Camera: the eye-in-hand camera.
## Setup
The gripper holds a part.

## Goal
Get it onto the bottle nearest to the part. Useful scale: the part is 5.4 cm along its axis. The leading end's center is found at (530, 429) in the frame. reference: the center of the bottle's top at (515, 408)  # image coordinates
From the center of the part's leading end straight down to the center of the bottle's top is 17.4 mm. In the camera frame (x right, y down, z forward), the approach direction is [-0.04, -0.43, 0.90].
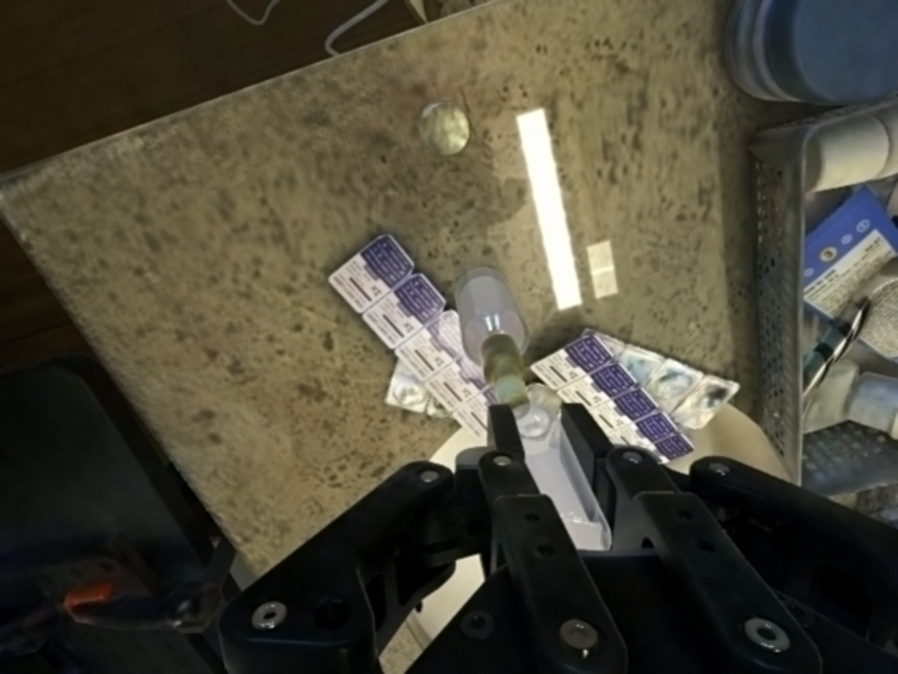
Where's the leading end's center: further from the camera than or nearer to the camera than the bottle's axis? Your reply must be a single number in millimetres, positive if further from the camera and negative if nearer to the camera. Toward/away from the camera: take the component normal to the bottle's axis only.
-2
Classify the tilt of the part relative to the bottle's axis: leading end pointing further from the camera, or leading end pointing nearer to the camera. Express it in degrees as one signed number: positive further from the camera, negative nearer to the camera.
4.7
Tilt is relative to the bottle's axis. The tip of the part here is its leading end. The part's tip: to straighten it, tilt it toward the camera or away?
Toward, by 4.7°.
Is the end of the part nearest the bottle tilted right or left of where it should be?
left
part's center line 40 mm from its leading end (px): (558, 506)
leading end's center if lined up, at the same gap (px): (523, 436)
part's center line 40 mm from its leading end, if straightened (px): (557, 516)
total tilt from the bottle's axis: 5.0°
